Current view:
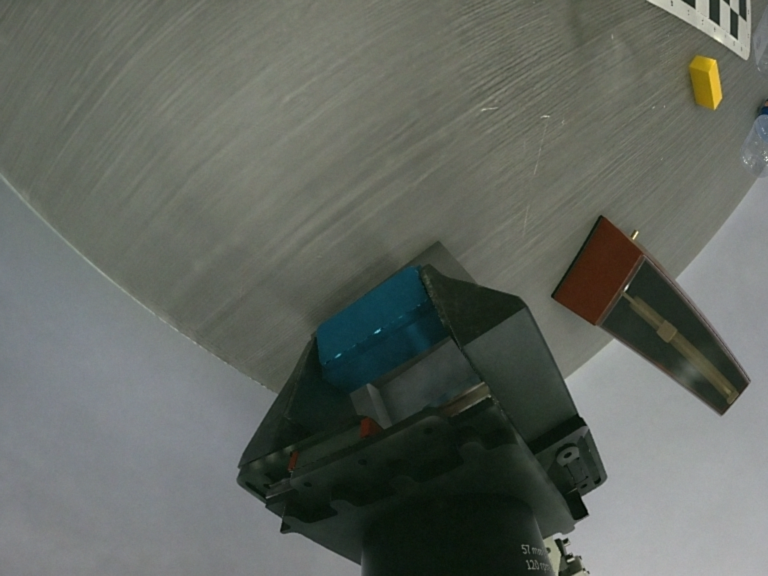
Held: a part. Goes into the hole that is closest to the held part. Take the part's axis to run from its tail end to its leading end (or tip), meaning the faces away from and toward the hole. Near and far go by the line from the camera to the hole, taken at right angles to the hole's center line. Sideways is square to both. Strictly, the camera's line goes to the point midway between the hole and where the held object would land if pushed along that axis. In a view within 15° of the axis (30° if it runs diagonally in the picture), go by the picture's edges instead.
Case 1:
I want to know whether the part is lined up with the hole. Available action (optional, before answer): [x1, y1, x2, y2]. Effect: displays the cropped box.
[290, 180, 580, 470]
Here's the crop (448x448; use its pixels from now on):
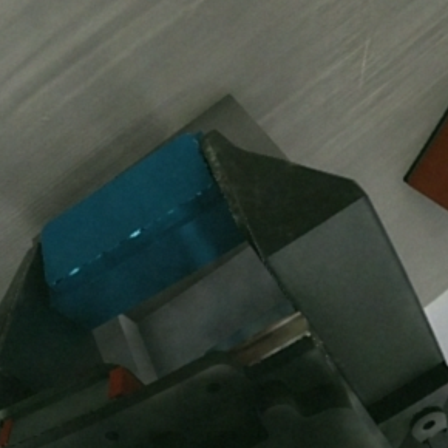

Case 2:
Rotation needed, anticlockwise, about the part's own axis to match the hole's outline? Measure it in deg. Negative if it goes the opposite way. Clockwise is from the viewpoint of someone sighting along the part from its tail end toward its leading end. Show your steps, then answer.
Across its leading end, its midline runs from [82, 294] to [244, 196]
Matched to the hole, that would run from [84, 301] to [240, 190]
So it's rolled about 6° clockwise
Answer: 6

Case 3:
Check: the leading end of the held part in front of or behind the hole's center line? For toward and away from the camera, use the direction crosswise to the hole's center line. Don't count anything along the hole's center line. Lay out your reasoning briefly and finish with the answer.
Leading end at [160, 248], hole at [209, 294]
Gap along the axis ≈ 19.0 mm
Pushed straight in, it lands at [187, 273]
Its miss has a component of 30.4 px away from the viewer
Scale that way ≈ 2.31 px/mm
Offset = 30.4 / 2.31 = 13.2 mm
Answer: behind

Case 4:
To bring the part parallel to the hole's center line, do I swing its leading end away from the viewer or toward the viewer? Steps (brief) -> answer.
If it were straight, the part would be seen about 43° from end-on
It's seen about 46° from end-on
Its tail end leans 46 - 43 = 3° away from the viewer, so its leading end points toward the viewer
Answer: away

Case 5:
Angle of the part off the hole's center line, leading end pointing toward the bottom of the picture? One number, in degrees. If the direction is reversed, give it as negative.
0

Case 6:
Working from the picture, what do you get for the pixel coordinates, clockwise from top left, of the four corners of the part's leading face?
[77, 261], [228, 166], [262, 231], [89, 332]

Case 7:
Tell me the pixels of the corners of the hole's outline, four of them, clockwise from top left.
[115, 309], [268, 202], [320, 273], [145, 388]

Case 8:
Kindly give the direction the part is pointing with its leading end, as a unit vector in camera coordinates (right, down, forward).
[0.54, 0.60, 0.60]
